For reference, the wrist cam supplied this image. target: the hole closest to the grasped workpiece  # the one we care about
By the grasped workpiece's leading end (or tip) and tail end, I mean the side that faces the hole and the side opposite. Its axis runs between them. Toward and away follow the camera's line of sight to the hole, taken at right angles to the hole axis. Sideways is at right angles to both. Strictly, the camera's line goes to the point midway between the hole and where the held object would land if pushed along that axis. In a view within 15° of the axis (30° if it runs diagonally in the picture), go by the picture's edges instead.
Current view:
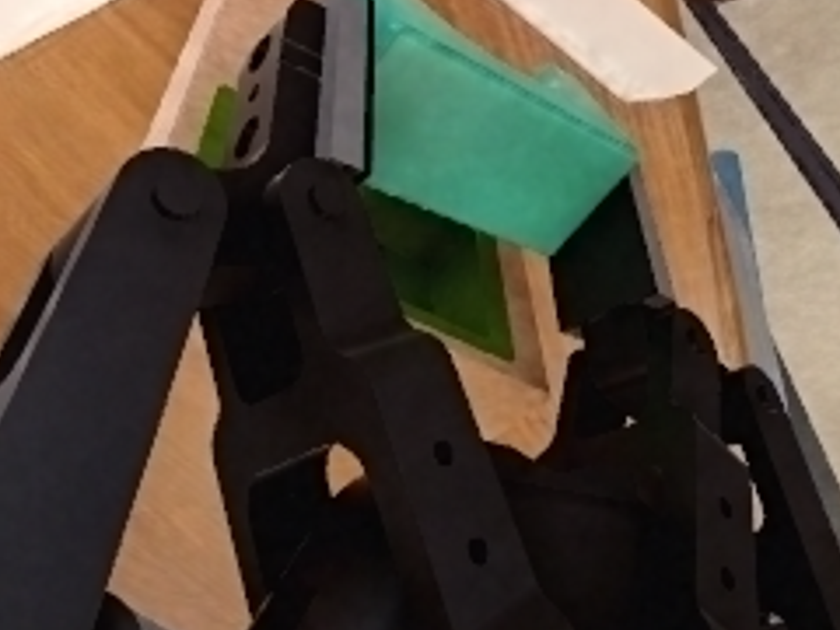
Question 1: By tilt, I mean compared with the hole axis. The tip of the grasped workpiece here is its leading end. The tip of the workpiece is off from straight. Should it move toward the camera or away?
away
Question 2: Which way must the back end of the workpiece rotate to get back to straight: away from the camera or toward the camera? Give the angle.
Toward the camera, 8°
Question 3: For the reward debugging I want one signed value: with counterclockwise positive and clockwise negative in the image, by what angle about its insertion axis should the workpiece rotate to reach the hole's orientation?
-9°
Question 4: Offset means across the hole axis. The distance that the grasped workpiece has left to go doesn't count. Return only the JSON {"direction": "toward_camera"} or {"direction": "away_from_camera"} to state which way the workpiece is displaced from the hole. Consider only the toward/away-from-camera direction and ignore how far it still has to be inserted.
{"direction": "away_from_camera"}
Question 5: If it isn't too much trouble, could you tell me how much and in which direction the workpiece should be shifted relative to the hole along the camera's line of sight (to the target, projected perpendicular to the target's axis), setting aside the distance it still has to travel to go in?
4.1 mm toward the camera
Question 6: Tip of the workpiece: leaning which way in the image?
Right
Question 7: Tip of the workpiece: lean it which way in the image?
Left
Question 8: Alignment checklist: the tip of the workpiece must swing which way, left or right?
left
